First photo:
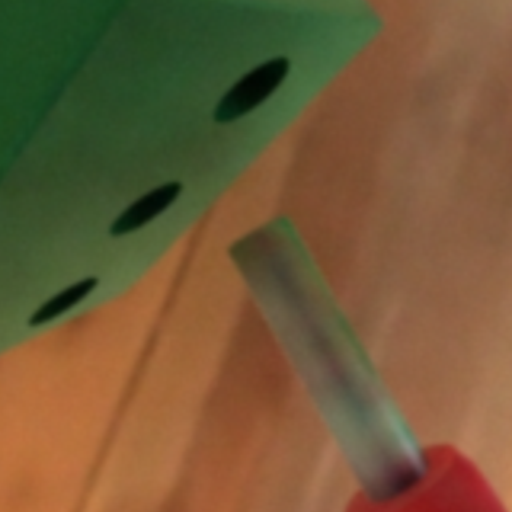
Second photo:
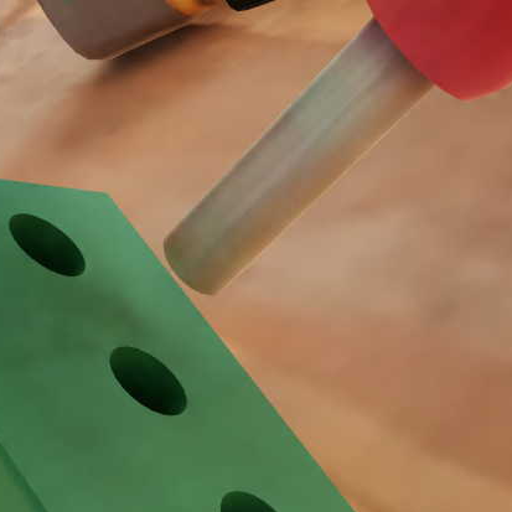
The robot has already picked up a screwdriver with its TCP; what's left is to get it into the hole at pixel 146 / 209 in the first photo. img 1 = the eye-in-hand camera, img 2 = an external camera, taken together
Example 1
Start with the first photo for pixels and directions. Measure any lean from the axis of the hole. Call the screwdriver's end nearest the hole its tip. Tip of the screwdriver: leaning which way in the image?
Right

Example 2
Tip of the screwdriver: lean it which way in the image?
Left

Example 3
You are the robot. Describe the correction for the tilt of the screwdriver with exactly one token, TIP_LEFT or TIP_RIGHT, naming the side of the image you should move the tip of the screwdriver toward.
TIP_LEFT

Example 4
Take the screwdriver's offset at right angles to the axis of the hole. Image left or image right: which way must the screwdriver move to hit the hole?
Image left

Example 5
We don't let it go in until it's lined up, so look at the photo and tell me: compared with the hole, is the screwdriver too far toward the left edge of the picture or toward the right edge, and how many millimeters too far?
Toward the right edge, 7.7 mm
